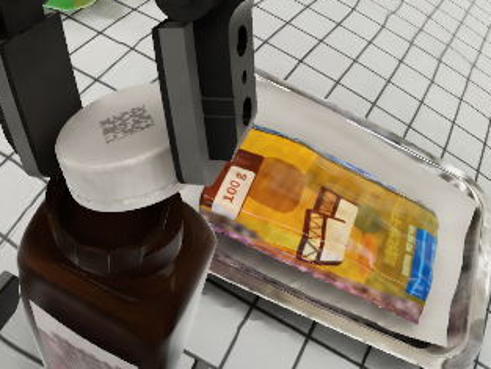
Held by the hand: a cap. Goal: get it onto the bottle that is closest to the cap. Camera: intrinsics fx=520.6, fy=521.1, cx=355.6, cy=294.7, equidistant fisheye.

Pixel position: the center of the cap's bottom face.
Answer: (139, 161)
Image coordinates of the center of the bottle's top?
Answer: (109, 202)
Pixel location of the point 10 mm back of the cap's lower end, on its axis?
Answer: (129, 128)
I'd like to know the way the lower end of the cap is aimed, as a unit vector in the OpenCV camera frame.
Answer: [-0.01, 0.62, 0.78]
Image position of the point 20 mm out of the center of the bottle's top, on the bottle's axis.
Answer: (112, 152)
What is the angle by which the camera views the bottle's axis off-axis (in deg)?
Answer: 36
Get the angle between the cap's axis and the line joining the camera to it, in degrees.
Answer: 57
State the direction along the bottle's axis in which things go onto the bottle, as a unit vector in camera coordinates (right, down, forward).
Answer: [-0.41, 0.44, 0.80]
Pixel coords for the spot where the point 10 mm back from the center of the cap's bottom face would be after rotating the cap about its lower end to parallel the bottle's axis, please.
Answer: (143, 134)
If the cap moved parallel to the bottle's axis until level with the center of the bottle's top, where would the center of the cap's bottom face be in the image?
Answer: (135, 189)
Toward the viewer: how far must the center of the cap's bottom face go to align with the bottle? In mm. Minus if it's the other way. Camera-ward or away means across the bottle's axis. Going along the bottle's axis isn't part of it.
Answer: +5
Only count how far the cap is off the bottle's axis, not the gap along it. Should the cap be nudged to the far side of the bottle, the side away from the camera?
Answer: No
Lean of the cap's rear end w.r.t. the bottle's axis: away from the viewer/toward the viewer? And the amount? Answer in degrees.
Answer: 15° away
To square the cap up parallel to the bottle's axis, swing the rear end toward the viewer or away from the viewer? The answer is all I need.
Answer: toward
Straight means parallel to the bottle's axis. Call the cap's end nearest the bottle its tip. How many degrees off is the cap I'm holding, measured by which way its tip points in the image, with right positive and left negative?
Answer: 21°
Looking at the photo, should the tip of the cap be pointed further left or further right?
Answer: It should be pointed further left.
